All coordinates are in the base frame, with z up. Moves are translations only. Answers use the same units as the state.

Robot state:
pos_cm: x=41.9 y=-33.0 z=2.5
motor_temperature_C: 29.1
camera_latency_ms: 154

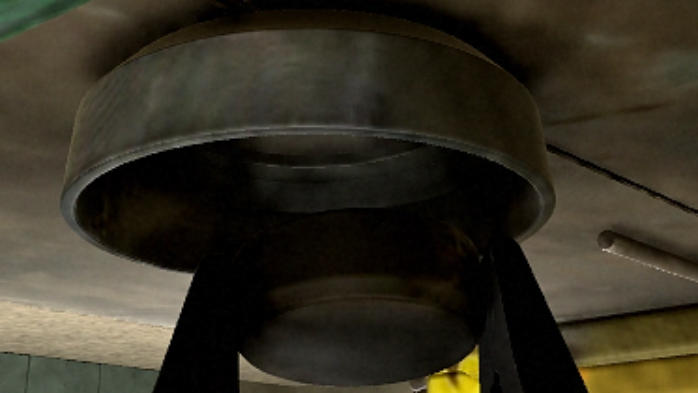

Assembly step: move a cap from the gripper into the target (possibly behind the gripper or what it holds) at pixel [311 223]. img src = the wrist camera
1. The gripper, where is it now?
x=41.9 y=-33.0 z=2.5
